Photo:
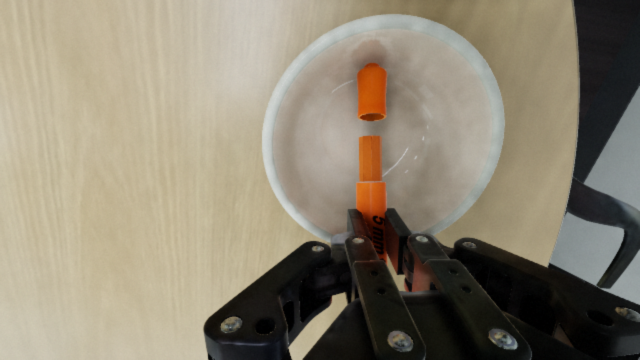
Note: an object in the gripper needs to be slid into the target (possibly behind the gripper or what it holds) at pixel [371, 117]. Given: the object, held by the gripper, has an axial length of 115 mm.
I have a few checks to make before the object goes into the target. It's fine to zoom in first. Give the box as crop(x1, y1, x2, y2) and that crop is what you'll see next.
crop(280, 80, 410, 210)
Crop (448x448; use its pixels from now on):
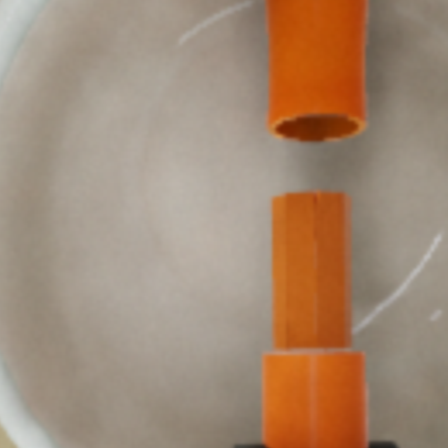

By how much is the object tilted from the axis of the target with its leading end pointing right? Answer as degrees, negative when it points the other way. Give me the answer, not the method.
-1

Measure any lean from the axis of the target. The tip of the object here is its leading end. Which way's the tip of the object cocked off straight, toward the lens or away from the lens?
Toward
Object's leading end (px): (310,196)
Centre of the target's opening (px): (316,128)
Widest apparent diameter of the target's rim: 85 px
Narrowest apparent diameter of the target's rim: 25 px
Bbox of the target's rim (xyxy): [274, 115, 359, 140]
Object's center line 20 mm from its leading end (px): (312,312)
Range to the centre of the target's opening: 17.9 cm
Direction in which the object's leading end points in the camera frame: [-0.02, -1.00, -0.01]
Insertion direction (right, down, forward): [0.01, -1.00, 0.07]
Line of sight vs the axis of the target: 73°
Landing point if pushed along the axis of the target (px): (310,120)
